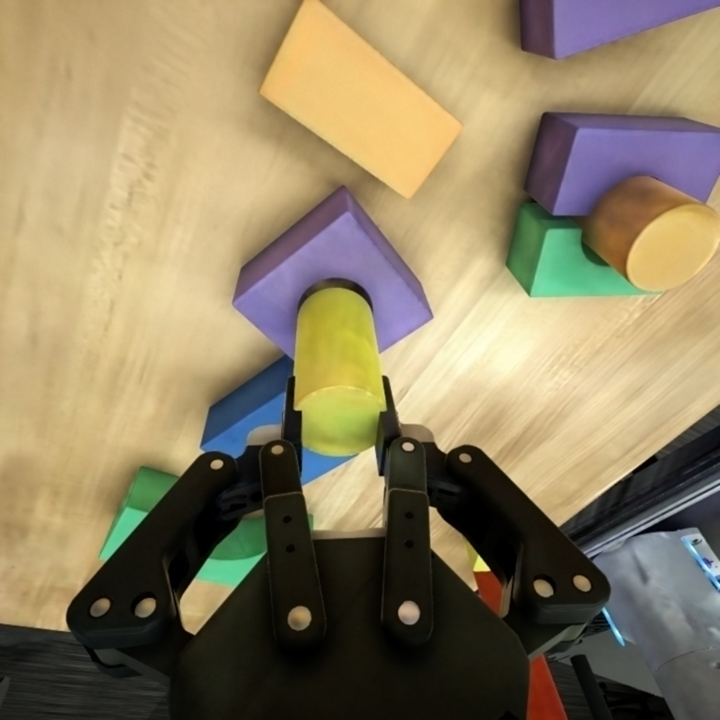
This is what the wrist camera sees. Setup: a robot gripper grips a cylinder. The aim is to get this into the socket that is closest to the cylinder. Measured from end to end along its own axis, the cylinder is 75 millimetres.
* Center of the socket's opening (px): (335, 311)
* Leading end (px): (335, 319)
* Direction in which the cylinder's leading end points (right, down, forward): [-0.07, -0.61, 0.79]
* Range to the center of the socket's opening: 24.1 cm
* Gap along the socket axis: 5 mm
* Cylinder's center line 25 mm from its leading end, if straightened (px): (337, 348)
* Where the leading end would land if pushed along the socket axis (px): (334, 314)
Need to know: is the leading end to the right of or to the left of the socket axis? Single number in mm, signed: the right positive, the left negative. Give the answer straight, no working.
0
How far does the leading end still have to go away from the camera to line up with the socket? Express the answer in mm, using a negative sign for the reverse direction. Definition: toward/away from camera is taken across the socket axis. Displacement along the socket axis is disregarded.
-2
